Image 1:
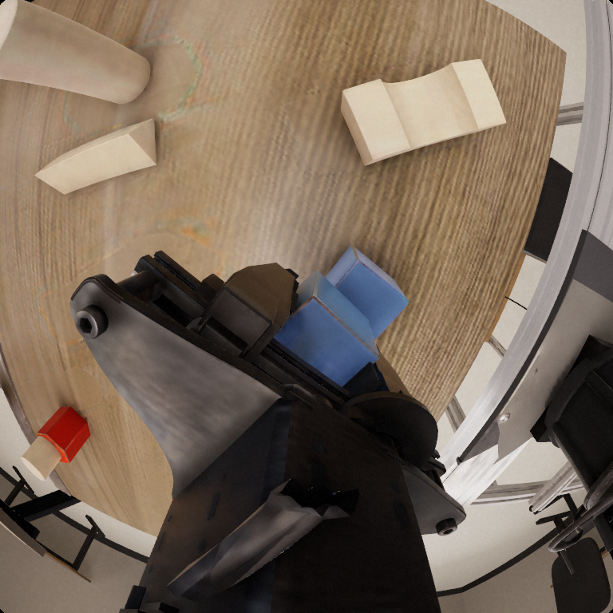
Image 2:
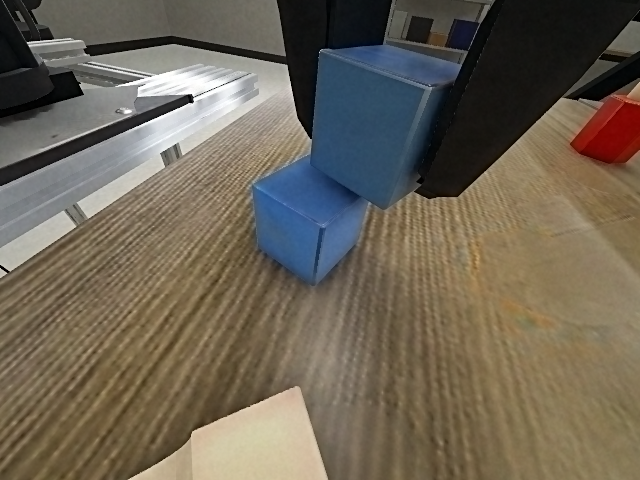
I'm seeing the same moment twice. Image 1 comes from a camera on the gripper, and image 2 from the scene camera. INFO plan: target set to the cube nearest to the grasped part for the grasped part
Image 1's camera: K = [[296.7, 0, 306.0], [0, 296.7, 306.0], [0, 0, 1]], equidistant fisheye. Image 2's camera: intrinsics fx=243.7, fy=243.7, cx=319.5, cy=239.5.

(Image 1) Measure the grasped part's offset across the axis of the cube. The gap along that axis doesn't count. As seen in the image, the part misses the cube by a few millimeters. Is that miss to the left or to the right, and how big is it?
To the left, 18.4 mm
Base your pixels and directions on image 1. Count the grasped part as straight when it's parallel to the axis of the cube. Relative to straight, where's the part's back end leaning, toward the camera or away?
It's leaning toward the camera.
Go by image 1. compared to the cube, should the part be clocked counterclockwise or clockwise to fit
counterclockwise
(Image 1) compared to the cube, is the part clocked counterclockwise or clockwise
clockwise
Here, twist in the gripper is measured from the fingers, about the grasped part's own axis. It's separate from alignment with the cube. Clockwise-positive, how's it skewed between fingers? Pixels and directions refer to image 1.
+5°
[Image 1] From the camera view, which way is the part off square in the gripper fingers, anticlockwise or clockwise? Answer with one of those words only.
clockwise
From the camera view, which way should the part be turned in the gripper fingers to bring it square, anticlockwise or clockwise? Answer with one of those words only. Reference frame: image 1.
anticlockwise
